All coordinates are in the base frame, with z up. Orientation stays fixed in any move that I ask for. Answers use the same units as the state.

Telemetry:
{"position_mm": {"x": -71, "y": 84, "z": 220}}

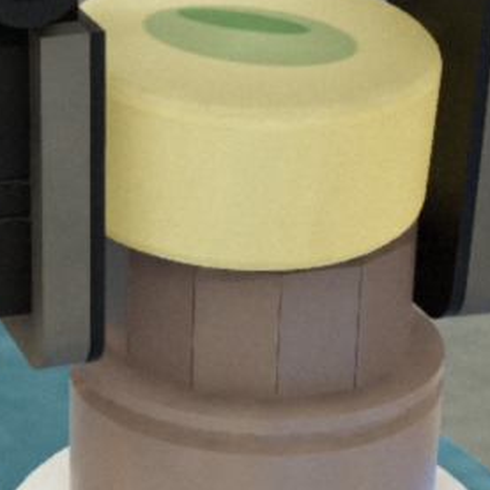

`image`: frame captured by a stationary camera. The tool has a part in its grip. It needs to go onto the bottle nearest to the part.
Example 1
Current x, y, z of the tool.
{"x": -71, "y": 84, "z": 220}
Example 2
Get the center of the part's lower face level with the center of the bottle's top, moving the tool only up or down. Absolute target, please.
{"x": -71, "y": 84, "z": 216}
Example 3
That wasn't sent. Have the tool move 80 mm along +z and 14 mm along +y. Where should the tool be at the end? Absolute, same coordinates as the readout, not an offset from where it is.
{"x": -71, "y": 98, "z": 300}
